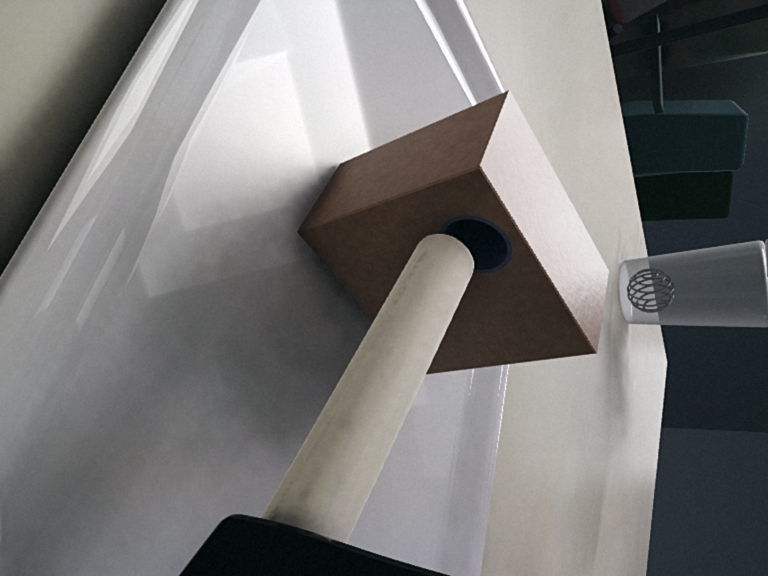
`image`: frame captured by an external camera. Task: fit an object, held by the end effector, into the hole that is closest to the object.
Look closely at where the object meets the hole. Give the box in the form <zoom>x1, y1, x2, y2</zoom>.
<zoom>330, 120, 640, 430</zoom>
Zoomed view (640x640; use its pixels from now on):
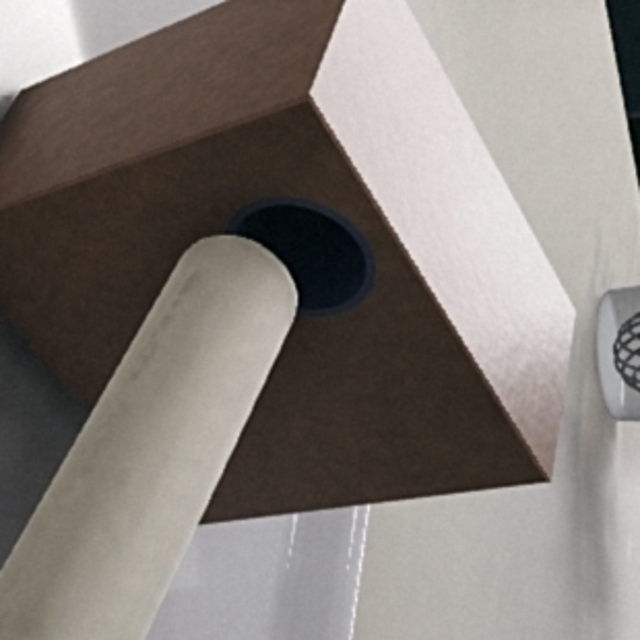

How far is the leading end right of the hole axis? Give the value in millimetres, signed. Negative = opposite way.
-5.2

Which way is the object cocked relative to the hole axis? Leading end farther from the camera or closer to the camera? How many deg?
1° farther

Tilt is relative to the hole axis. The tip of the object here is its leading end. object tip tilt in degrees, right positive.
4
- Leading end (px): [243, 275]
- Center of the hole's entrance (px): [298, 259]
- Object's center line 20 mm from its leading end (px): [179, 400]
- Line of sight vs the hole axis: 45°
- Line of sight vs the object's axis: 46°
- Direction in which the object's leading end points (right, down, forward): [0.40, -0.68, 0.62]
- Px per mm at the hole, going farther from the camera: 6.2
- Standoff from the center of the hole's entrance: 6.0 mm
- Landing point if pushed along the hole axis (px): [257, 240]
